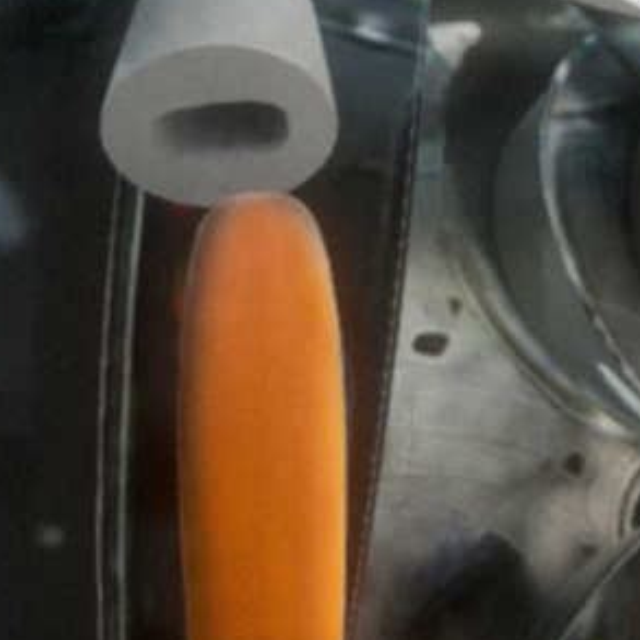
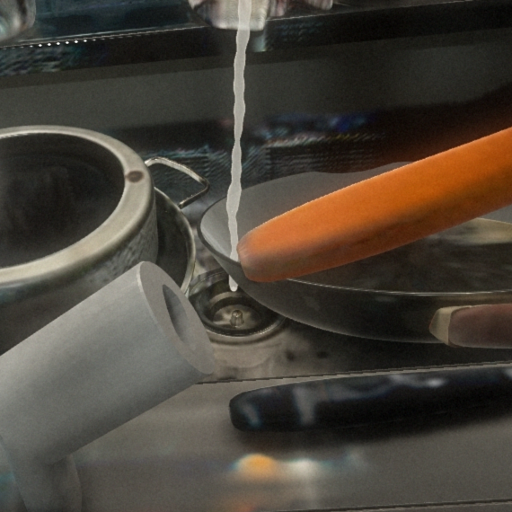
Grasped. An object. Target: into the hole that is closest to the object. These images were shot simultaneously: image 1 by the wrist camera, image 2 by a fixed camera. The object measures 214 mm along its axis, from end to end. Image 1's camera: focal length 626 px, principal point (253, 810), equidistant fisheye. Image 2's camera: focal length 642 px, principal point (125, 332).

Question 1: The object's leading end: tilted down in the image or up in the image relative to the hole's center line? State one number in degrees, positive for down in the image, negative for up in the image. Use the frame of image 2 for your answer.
-12
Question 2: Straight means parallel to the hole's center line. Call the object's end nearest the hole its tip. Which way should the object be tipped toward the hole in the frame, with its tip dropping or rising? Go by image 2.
dropping
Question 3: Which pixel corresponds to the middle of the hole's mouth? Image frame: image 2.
(178, 316)
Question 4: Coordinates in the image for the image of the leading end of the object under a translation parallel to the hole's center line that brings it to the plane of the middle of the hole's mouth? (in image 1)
(255, 132)
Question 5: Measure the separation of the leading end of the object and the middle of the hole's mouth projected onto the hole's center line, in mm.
17.5 mm
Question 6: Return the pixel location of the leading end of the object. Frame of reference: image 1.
(257, 203)
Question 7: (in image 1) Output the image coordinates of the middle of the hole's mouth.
(218, 132)
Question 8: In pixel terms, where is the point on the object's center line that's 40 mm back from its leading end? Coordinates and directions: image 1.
(266, 521)
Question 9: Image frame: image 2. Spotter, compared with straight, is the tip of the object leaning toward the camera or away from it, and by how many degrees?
Toward the camera, 11°
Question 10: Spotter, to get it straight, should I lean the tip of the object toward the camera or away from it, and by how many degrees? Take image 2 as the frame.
Away from the camera, 11°
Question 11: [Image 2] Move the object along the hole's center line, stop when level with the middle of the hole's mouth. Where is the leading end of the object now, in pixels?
(176, 303)
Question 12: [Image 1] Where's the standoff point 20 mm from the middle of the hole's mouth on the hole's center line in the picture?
(214, 215)
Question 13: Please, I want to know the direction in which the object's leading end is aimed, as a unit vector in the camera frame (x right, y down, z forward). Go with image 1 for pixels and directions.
[-0.02, -0.94, -0.34]
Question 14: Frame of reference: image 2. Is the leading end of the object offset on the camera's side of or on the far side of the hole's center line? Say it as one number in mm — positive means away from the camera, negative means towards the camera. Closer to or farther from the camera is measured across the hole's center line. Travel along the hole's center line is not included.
3.7
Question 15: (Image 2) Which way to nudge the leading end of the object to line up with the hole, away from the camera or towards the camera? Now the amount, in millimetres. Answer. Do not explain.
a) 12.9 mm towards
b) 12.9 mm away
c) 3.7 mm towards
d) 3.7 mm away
c
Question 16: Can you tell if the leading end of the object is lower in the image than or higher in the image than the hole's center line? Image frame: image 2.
higher
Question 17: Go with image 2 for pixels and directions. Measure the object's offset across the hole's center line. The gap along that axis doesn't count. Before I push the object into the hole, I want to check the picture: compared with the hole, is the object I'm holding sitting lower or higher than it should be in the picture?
higher
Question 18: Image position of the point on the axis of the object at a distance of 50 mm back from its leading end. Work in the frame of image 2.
(471, 177)
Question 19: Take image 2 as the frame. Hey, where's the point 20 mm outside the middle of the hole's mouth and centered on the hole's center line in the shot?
(255, 269)
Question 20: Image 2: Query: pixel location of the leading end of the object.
(240, 263)
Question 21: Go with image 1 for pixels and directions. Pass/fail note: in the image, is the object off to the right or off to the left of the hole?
Off to the right
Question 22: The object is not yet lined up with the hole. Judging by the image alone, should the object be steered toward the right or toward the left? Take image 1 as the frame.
Toward the left
